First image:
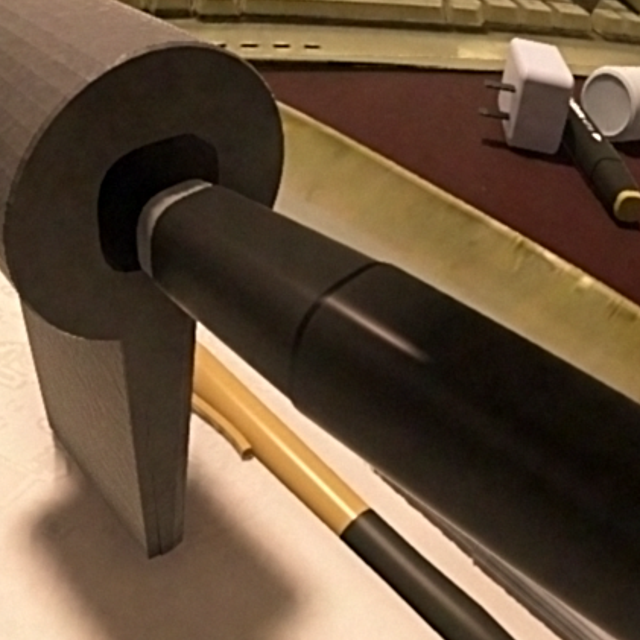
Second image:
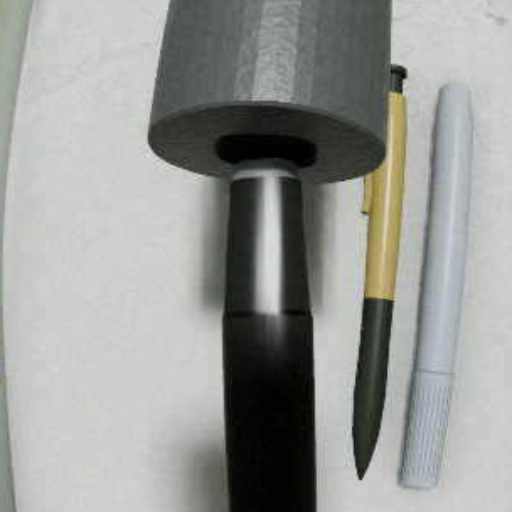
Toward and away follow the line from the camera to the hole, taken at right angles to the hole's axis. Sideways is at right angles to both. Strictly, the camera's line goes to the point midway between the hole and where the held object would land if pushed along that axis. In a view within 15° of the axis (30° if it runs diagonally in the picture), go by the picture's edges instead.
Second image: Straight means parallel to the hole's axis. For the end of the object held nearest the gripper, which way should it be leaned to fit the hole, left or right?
left

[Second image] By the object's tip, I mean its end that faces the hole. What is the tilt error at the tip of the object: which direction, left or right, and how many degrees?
Left, 5.5°

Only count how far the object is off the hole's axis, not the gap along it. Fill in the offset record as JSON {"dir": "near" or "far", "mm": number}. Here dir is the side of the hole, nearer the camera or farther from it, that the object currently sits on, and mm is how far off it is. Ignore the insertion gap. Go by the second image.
{"dir": "far", "mm": 1.6}

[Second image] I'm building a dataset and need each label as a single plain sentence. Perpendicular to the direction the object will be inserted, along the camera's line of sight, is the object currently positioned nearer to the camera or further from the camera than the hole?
It is positioned further from the camera.
